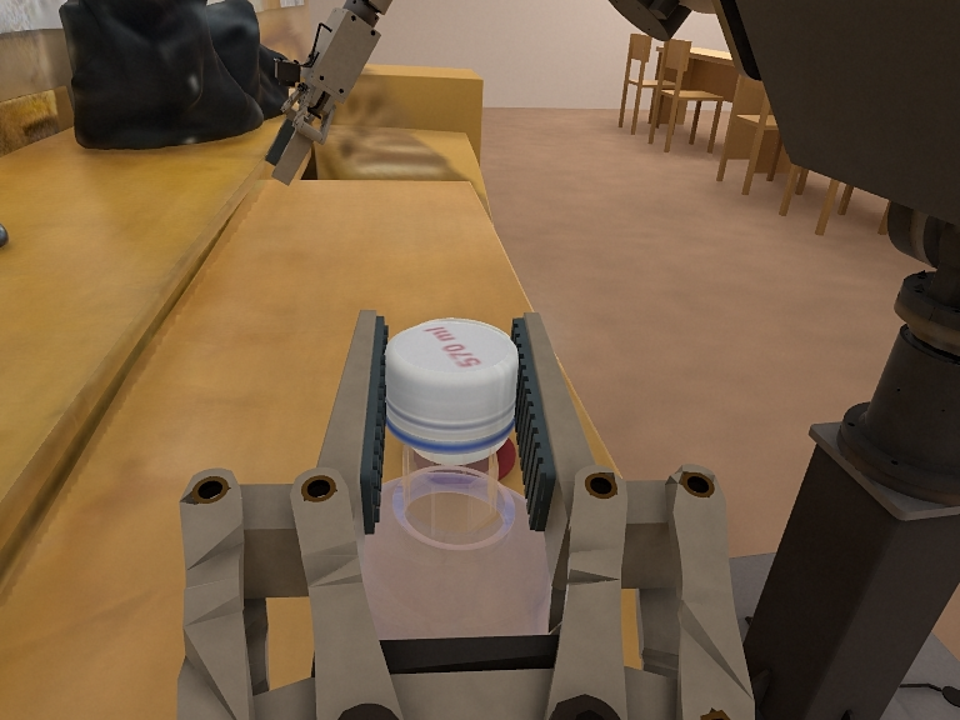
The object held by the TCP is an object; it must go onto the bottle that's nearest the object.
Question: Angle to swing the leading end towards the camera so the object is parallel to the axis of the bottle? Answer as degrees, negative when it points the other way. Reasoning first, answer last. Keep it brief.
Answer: If it were straight, the object would be seen about 55° from end-on
It's seen about 58° from end-on
Its upper end leans 58 - 55 = 3° farther from the camera, so its leading end points closer to the camera
=> -3
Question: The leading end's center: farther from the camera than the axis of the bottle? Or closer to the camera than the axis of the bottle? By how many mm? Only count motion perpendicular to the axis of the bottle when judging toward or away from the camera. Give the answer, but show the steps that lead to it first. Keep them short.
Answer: Leading end at [450, 417], bottle at [449, 456]
Gap along the axis ≈ 16.6 mm
Pushed straight on, it lands at [449, 467]
Its miss has a component of 11.3 px closer to the camera
Scale that way ≈ 2.28 px/mm
Offset = 11.3 / 2.28 = 5.0 mm
=> closer, 5.0 mm
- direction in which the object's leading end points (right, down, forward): [-0.04, 0.89, 0.45]
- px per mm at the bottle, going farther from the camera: 2.2
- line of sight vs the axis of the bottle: 52°
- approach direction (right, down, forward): [-0.03, 0.87, 0.49]
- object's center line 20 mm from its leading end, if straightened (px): [451, 350]
